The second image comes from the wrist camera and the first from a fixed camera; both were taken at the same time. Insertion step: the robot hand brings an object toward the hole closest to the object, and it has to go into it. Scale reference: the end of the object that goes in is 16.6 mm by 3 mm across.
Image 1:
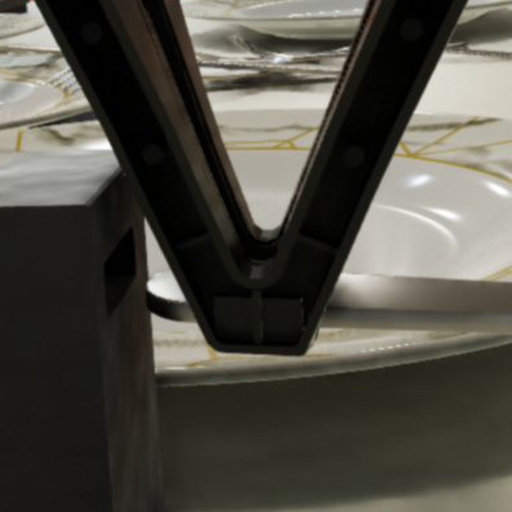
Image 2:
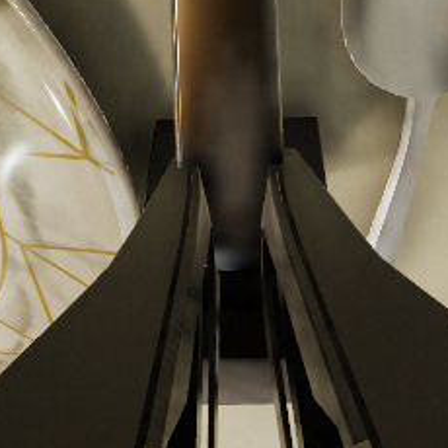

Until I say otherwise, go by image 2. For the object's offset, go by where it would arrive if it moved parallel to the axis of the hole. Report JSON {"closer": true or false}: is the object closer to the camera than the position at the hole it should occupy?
{"closer": false}
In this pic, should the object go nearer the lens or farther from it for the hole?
Nearer
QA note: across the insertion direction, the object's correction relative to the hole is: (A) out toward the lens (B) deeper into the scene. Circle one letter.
A
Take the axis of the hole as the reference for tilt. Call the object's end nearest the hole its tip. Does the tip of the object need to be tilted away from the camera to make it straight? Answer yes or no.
yes
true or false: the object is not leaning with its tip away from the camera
true
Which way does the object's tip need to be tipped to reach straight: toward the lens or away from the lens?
Away from the lens, by 3°.
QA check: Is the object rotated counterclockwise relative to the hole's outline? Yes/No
Yes
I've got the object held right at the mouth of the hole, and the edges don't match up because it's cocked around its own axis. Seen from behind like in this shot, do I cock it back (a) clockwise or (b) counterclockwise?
a
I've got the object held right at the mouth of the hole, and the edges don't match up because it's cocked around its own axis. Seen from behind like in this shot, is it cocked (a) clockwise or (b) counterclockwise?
b
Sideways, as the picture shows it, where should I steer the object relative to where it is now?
Further right
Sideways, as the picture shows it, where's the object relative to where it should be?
Too far left
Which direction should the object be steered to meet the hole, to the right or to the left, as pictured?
It should be steered to the right.
